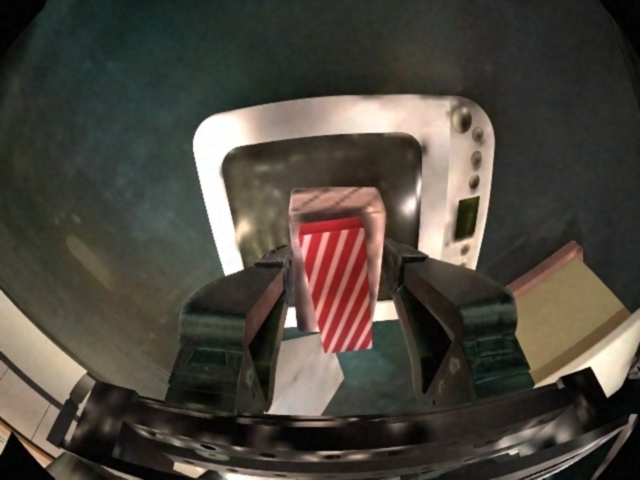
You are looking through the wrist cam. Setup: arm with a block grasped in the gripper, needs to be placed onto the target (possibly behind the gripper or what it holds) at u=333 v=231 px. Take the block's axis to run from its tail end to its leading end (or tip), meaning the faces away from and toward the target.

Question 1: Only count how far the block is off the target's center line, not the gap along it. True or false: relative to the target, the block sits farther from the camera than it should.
False
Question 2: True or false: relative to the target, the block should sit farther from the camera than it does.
True
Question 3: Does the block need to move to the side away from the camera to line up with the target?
Yes
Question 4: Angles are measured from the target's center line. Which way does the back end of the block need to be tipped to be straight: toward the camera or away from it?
The back end needs to be tipped toward the camera.
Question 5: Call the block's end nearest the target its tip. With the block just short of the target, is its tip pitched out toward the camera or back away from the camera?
Out toward the camera
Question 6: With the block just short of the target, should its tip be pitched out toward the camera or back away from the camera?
Back away from the camera
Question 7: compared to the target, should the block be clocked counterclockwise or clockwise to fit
counterclockwise
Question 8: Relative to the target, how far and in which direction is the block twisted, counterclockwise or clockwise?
It's twisted 5° clockwise.
